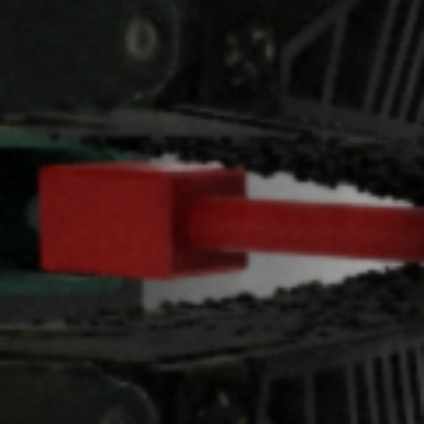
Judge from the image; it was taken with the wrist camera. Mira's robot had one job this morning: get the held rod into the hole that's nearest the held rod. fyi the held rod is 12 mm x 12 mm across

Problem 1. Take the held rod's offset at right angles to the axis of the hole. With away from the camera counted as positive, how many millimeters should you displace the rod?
4.7 mm
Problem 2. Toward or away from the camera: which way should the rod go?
Away from the camera
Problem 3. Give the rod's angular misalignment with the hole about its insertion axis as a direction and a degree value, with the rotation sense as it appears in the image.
anticlockwise 5 deg
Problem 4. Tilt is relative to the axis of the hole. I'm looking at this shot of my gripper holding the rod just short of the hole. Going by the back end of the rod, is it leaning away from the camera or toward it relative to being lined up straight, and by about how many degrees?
Away from the camera, 5°
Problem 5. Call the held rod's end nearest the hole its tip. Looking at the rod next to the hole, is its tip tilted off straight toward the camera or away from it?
Its tip is tilted off toward the camera.
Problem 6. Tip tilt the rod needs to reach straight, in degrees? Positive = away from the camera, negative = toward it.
+5°
